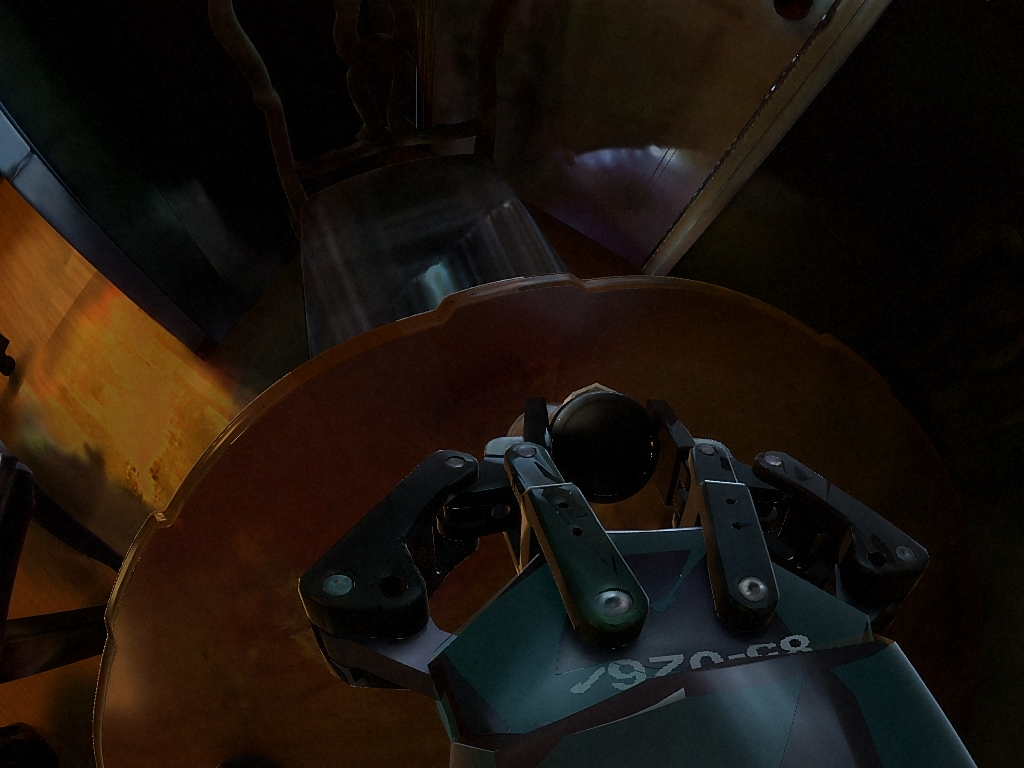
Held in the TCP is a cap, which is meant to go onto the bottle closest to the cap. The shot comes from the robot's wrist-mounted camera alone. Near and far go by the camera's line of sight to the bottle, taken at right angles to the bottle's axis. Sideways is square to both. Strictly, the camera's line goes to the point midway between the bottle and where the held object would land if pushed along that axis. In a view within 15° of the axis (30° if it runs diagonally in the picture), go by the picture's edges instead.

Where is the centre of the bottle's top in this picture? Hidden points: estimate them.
[598, 417]
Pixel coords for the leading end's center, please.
[596, 443]
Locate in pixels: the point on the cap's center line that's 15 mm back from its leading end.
[605, 447]
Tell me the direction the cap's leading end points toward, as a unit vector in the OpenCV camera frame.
[-0.02, 0.04, 1.00]
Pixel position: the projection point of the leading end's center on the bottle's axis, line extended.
[623, 399]
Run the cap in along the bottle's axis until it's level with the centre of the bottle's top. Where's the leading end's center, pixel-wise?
[573, 455]
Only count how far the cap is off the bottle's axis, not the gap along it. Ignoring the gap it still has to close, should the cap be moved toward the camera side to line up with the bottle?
No
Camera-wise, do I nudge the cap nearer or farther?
farther
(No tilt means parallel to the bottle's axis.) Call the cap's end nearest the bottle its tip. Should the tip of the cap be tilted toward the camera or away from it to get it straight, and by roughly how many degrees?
Toward the camera, 13.9°
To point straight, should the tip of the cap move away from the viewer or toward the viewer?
toward
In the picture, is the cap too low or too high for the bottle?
It's too low in the picture.
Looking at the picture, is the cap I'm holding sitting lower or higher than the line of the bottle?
lower
